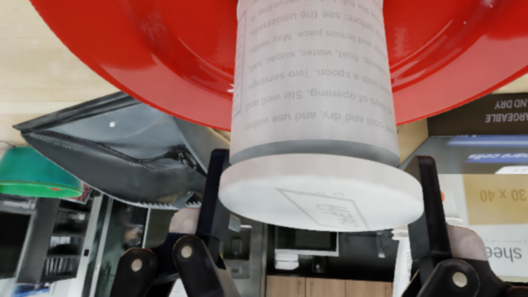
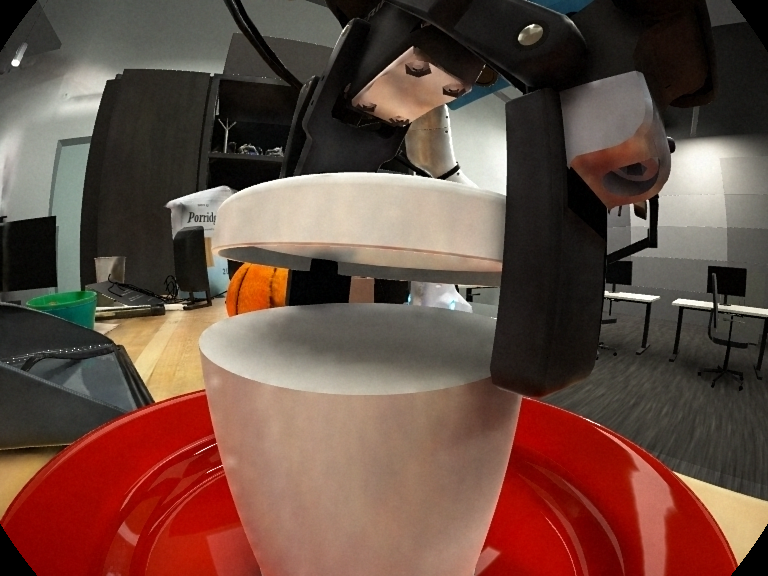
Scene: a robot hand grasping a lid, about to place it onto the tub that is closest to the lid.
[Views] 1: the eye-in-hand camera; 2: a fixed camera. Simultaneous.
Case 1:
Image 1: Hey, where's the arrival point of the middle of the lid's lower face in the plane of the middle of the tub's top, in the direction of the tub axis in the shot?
(314, 163)
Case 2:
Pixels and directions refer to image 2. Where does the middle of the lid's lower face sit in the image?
(390, 273)
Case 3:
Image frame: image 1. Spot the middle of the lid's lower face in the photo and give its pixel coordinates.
(315, 191)
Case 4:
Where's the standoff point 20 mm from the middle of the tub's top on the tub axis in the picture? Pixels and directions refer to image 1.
(311, 212)
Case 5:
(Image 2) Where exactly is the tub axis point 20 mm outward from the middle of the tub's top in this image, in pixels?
(364, 238)
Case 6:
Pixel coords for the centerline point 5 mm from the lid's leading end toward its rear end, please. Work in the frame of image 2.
(392, 252)
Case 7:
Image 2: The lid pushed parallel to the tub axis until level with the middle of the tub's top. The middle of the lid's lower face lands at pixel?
(389, 324)
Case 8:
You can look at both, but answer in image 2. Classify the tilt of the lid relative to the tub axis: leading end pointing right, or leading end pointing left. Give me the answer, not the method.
left
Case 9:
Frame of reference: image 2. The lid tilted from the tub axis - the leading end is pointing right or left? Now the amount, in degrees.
4° left
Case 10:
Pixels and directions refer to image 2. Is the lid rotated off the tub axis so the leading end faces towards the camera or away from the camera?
towards
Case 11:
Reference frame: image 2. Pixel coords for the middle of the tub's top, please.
(363, 325)
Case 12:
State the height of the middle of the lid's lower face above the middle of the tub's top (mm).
12.0
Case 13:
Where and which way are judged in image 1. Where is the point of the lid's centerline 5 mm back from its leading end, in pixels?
(314, 203)
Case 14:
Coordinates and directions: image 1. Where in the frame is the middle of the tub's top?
(310, 167)
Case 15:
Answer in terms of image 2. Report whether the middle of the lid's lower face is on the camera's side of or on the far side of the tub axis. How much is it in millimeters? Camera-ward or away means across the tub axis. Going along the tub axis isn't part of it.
1.9 mm to the far side
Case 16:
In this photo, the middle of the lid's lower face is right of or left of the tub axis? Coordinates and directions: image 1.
right
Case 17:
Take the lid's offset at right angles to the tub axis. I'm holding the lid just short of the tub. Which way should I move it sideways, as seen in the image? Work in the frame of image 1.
Left.
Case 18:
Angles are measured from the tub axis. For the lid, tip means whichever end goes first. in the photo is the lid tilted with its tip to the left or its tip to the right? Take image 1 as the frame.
right
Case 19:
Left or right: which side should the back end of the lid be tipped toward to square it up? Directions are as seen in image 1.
Right
